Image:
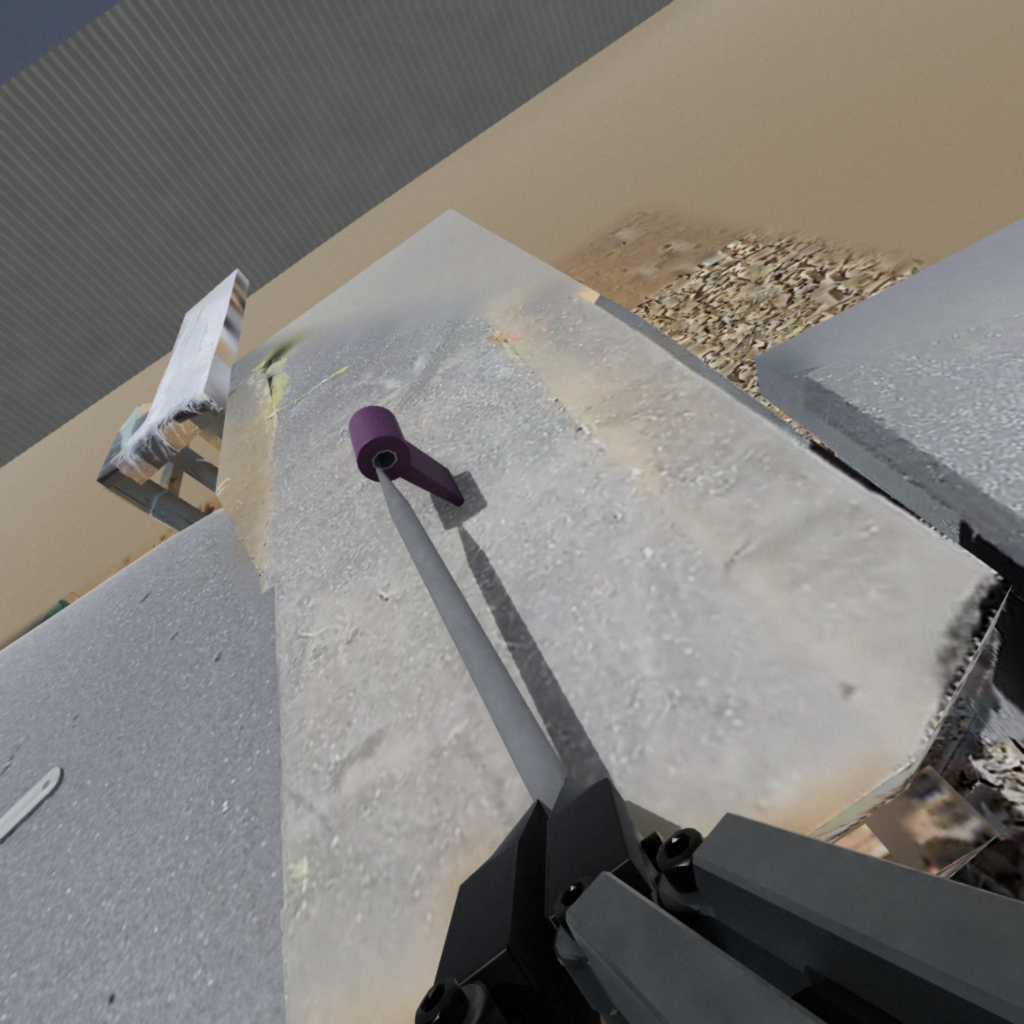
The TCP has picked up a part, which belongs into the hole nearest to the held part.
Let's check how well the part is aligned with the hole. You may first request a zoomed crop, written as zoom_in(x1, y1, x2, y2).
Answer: zoom_in(320, 440, 420, 540)
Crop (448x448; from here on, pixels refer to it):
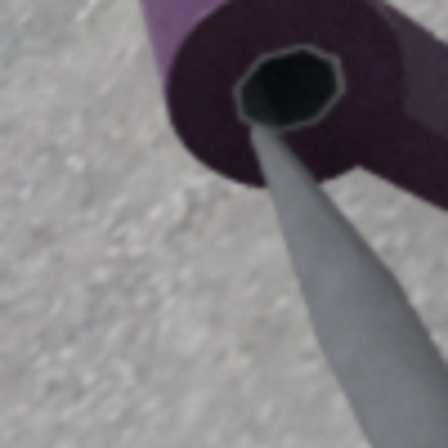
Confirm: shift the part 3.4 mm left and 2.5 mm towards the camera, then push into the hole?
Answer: No. That move goes the wrong way. Tilt the part's tail end 6° left and 7° towards the camera, pivoting on its leading end. Shift the part 3.4 mm right and 2.5 mm towards the camera. Then guide it straight in.
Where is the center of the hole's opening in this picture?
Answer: (289, 89)
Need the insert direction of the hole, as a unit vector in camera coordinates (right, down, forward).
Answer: [-0.35, -0.56, 0.75]
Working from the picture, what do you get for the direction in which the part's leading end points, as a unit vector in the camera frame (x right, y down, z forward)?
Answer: [-0.47, -0.62, 0.64]
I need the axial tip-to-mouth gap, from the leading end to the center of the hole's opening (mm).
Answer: 1.4 mm
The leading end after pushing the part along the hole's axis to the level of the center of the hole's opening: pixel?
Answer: (258, 124)
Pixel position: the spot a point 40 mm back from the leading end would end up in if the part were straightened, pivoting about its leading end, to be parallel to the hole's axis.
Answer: (347, 403)
